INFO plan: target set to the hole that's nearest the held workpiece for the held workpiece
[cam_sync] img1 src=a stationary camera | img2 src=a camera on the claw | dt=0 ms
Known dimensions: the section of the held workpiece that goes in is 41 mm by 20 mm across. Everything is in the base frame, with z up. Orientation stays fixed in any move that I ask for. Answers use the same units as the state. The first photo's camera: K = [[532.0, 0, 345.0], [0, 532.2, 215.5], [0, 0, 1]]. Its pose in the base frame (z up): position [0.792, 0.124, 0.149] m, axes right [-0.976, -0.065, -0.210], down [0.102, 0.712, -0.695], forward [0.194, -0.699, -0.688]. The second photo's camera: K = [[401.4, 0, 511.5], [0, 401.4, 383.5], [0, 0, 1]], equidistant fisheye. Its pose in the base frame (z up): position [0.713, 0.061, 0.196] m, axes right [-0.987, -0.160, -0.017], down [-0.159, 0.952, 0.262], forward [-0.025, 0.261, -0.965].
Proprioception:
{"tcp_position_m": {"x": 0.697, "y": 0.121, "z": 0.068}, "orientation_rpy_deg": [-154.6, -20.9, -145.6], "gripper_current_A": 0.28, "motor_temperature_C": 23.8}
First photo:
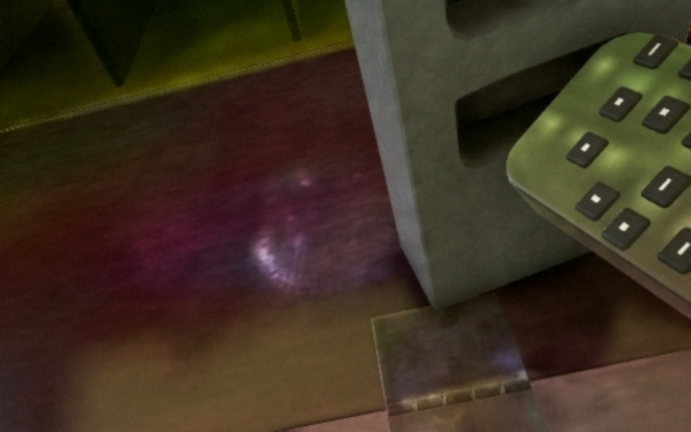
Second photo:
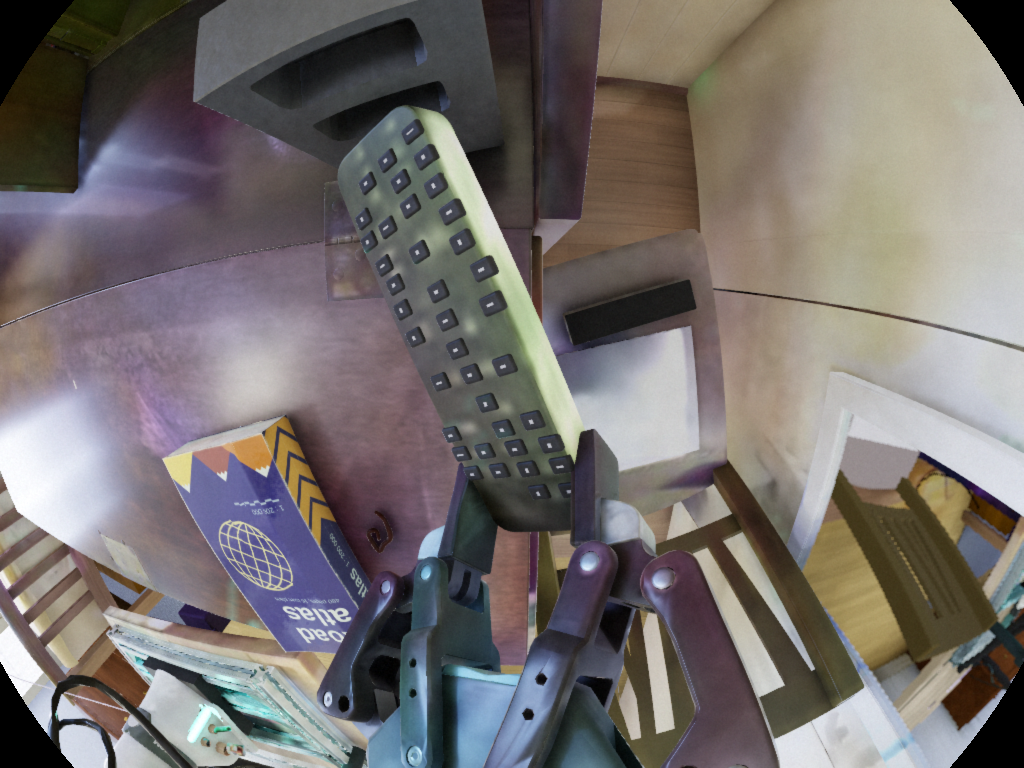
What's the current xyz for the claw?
{"x": 0.697, "y": 0.121, "z": 0.068}
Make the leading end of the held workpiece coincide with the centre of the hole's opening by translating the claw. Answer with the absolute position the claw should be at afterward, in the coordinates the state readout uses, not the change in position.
{"x": 0.700, "y": 0.112, "z": 0.066}
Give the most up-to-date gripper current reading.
0.28 A
